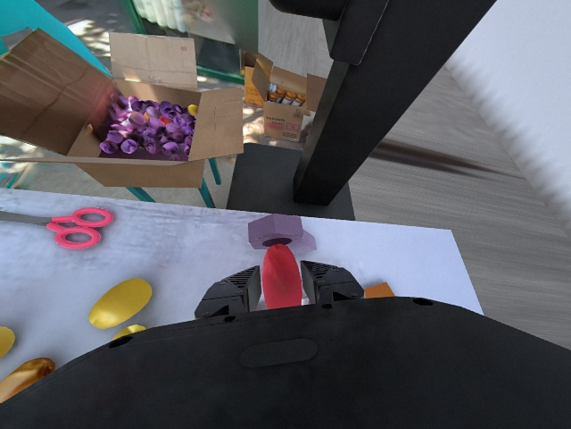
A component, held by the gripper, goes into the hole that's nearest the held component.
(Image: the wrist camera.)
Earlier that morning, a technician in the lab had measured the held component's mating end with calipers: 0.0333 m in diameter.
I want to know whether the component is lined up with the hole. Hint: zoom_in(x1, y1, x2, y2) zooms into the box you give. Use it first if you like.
zoom_in(220, 200, 350, 330)
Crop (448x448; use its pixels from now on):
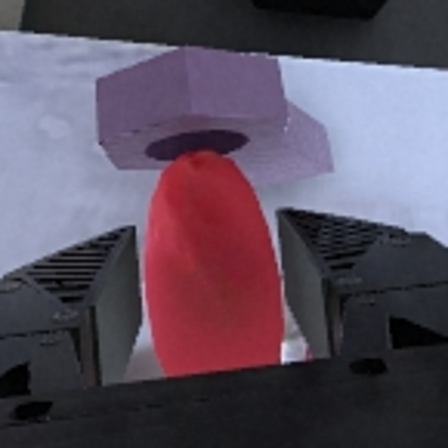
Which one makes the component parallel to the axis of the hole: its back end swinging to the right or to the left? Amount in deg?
0.3° left
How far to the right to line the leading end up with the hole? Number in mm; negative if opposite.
0.2
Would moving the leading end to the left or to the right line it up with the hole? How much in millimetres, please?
0.2 mm right
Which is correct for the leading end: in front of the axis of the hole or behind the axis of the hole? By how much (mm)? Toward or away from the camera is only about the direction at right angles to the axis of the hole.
Unclear from this view: somewhere between 10.0 mm in front and 5.0 mm behind. I'd look again from closer, or from another side.
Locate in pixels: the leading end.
(197, 153)
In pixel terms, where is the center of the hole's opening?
(196, 146)
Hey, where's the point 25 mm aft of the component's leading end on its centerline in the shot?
(206, 235)
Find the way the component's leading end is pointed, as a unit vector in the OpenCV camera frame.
[-0.14, -0.89, 0.42]
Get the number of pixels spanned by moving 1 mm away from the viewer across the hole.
0.8
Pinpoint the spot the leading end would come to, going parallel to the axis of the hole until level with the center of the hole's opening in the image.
(195, 141)
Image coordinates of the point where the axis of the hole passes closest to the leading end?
(198, 158)
